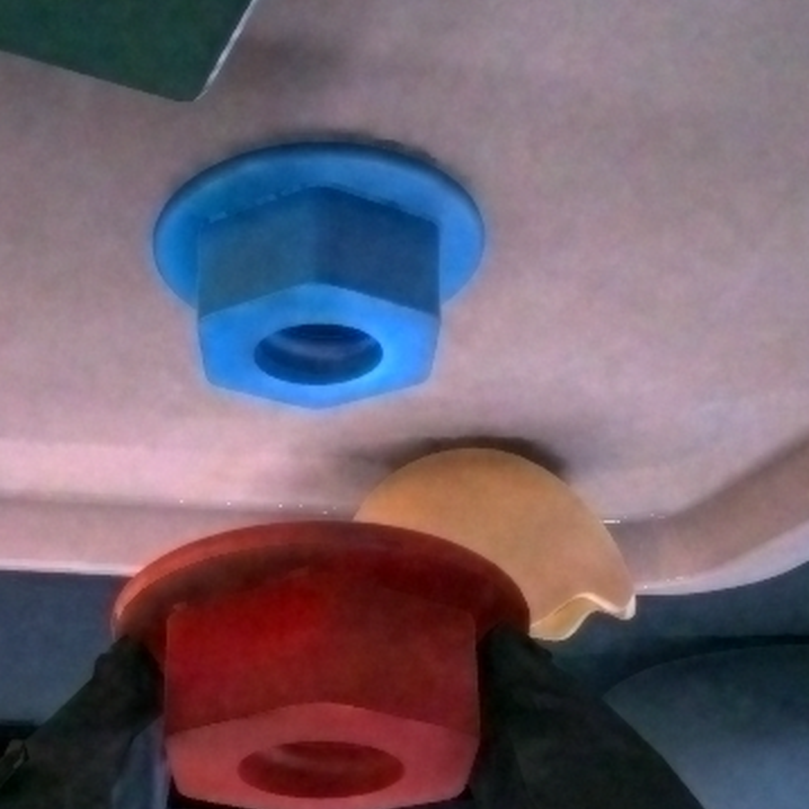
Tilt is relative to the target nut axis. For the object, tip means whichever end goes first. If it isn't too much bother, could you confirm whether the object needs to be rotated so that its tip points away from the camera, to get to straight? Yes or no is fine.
No

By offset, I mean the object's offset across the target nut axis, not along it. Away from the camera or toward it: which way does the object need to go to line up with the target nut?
away

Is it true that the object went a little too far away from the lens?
No
